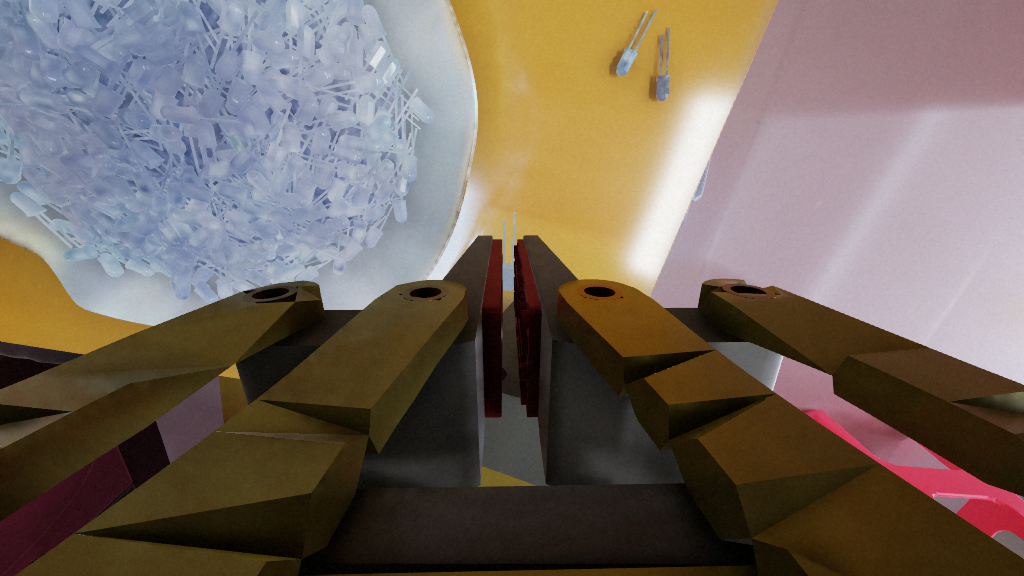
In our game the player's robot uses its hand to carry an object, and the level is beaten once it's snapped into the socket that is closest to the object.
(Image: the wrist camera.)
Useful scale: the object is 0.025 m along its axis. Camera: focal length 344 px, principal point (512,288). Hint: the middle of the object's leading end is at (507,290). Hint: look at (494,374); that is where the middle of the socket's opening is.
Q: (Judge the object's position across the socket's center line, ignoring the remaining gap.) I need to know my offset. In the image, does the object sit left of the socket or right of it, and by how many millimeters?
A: Right of it, 4.1 mm
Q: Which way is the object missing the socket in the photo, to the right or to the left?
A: It's missing it to the right.
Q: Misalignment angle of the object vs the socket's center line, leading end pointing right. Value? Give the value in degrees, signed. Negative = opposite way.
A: -1
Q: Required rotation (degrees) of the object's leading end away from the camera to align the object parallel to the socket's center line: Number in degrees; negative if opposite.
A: -1
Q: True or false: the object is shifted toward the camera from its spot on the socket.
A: False
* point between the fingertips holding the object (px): (508,273)
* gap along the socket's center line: 29.5 mm
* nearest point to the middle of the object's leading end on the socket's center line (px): (494,296)
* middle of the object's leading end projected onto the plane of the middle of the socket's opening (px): (505,366)
